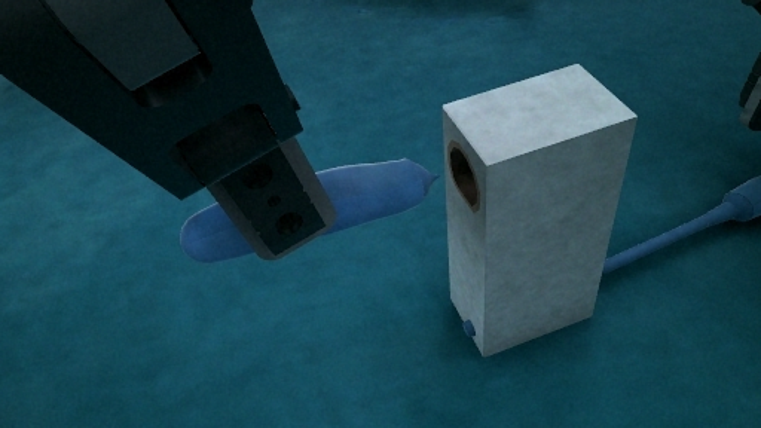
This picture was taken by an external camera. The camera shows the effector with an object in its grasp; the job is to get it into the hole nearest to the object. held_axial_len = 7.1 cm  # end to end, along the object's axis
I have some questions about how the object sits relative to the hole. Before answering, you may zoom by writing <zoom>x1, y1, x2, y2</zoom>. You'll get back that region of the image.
<zoom>310, 30, 560, 280</zoom>
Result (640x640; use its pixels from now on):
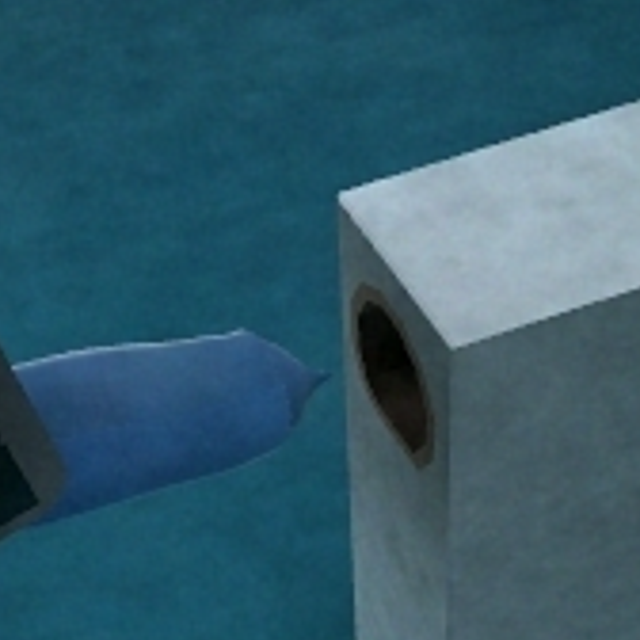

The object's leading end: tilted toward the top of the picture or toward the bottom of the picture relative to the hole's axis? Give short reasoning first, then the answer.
Leading end at [333, 373]
20 mm back along its center line: [159, 415]
If it were straight, that would be at [160, 430]
The difference has a component of 14.3 px toward the top of the picture
At about 9.47 px/mm, that's 14.3 / 9.47 = 1.5 mm
Its rear end leans asin(1.5 / 20) = 4° that way, so its leading end points toward the bottom of the picture
Final answer: Down

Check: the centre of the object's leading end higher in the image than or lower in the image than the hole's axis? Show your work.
Leading end at [333, 373], hole at [391, 378]
Gap along the axis ≈ 7.2 mm
Pushed straight in, it lands at [394, 354]
Its miss has a component of 22.1 px toward the top of the picture
Scale that way ≈ 9.09 px/mm
Offset = 22.1 / 9.09 = 2.4 mm
Final answer: Higher

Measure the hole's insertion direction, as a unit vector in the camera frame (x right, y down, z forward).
[0.94, -0.31, 0.17]

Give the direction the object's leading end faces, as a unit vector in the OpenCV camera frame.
[0.94, -0.23, 0.25]
